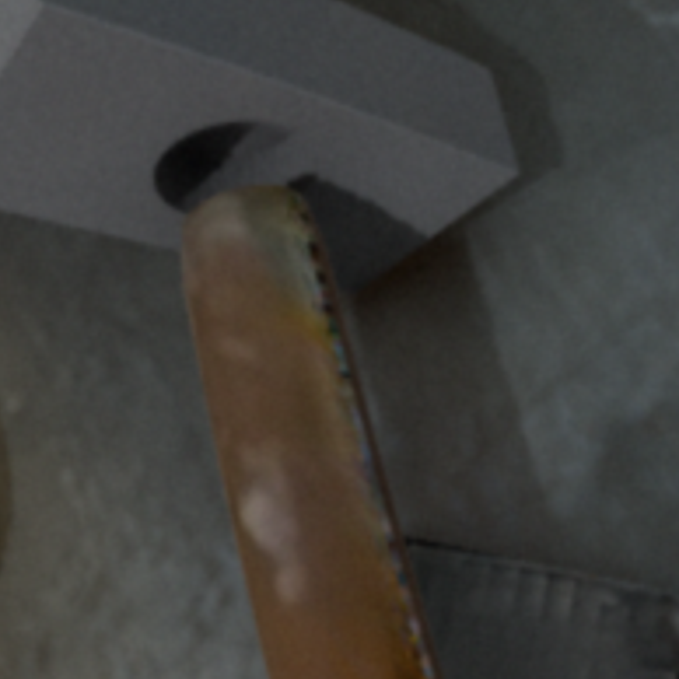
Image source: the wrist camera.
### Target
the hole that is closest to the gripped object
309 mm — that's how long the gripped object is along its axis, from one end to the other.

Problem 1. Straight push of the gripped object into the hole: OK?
Not yet. Tilt the gripped object's tail end 6° left and 2° towards the camera, pivoting on its leading end. Move the gripped object 3.6 mm towards the camera. Then guide it straight in.
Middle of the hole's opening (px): [237, 173]
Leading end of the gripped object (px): [242, 213]
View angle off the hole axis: 55°
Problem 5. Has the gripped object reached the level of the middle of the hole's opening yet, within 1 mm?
No
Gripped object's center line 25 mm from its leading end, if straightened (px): [256, 328]
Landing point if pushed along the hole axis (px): [239, 184]
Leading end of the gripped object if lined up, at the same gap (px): [240, 202]
